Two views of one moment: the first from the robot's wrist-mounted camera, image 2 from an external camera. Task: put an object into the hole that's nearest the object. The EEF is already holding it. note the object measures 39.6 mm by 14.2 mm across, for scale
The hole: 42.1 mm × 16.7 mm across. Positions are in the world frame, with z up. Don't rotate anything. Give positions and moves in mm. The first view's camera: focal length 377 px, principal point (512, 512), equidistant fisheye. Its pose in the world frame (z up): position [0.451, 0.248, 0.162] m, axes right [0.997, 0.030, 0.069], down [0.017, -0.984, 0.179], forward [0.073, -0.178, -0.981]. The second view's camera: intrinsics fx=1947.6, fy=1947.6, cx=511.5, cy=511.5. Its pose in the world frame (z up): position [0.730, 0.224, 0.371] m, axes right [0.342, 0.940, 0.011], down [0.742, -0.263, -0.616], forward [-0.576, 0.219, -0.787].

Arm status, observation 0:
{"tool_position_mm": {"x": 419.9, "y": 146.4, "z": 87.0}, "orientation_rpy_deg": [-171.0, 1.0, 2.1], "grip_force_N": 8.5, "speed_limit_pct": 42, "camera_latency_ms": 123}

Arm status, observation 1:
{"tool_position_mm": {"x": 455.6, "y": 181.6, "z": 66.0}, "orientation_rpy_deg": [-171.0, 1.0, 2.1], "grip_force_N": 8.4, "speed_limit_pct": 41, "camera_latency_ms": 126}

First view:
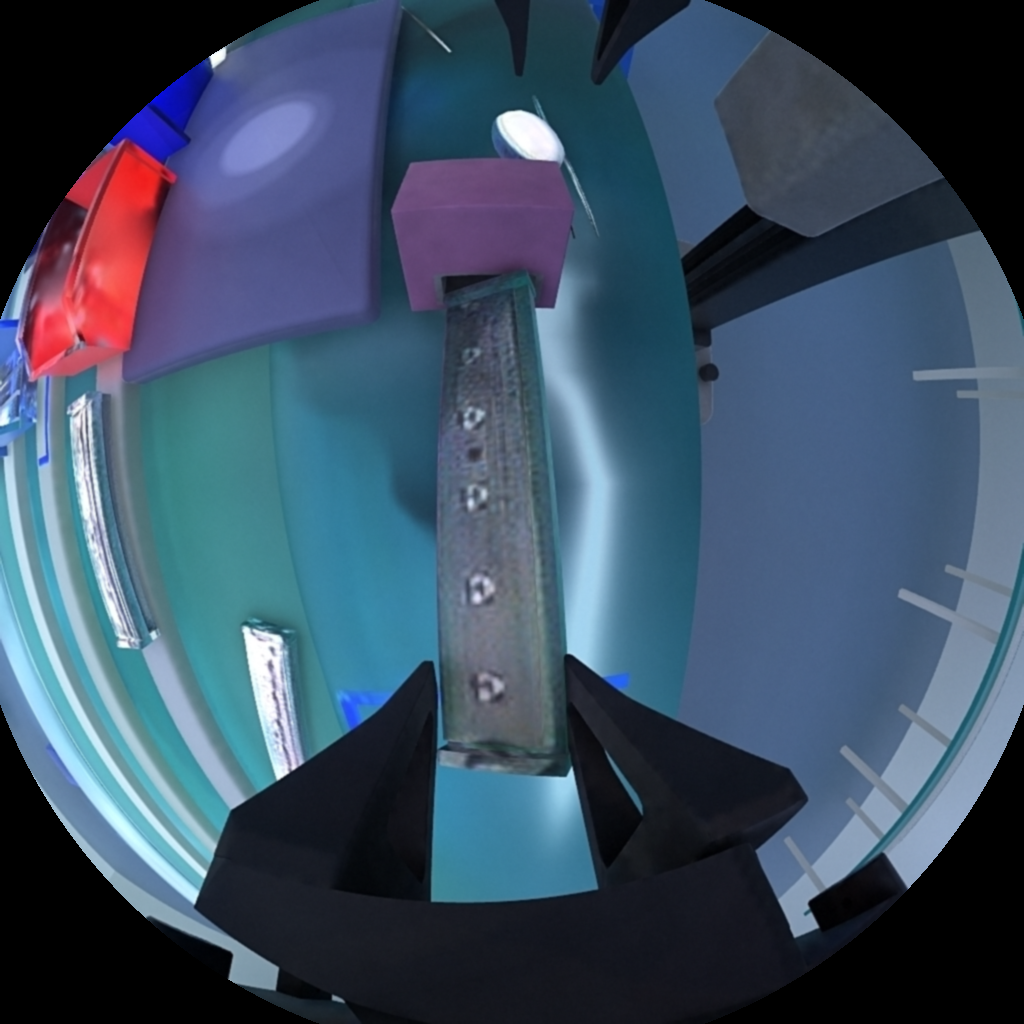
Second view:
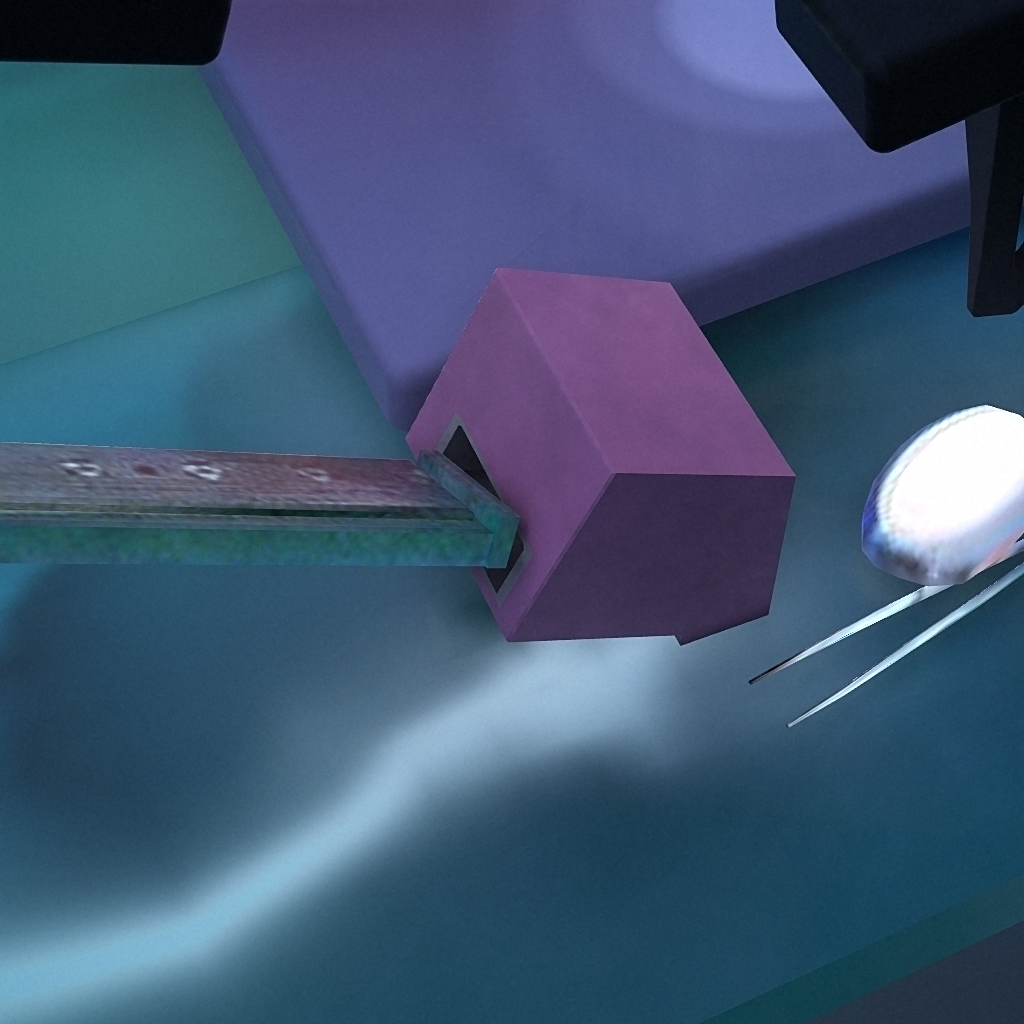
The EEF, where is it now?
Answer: {"x": 455.6, "y": 181.6, "z": 66.0}
